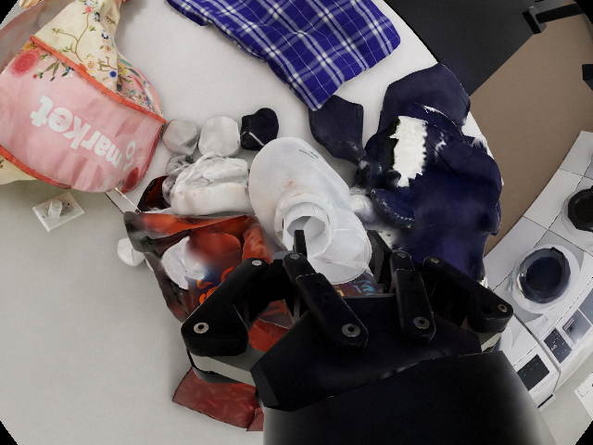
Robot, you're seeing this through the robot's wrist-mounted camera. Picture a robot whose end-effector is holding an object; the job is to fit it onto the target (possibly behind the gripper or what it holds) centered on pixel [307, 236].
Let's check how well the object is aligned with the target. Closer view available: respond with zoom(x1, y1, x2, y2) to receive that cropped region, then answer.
zoom(250, 170, 390, 310)
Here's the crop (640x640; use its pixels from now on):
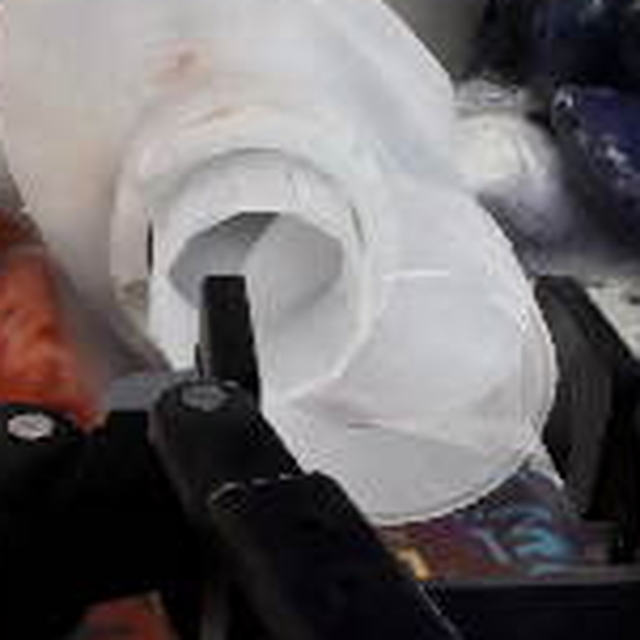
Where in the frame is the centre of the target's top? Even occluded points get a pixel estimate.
(261, 306)
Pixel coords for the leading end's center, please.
(379, 311)
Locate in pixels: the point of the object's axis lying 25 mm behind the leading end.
(405, 402)
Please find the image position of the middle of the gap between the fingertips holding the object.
(382, 323)
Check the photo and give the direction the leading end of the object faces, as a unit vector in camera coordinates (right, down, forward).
[-0.02, -0.45, 0.89]
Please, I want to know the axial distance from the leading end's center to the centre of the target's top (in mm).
22.0 mm
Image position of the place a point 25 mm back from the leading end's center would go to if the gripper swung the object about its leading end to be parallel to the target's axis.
(404, 387)
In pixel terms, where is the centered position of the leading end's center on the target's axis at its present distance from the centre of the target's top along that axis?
(268, 363)
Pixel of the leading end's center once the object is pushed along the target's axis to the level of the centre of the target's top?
(361, 258)
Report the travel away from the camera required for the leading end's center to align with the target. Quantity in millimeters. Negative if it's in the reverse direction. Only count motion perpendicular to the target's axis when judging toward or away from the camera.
4.8
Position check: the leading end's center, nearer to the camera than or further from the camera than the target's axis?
nearer
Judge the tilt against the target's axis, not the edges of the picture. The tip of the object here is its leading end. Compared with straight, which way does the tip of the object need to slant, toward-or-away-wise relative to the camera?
Away from the camera
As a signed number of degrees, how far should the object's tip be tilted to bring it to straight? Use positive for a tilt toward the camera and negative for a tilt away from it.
-5.8°
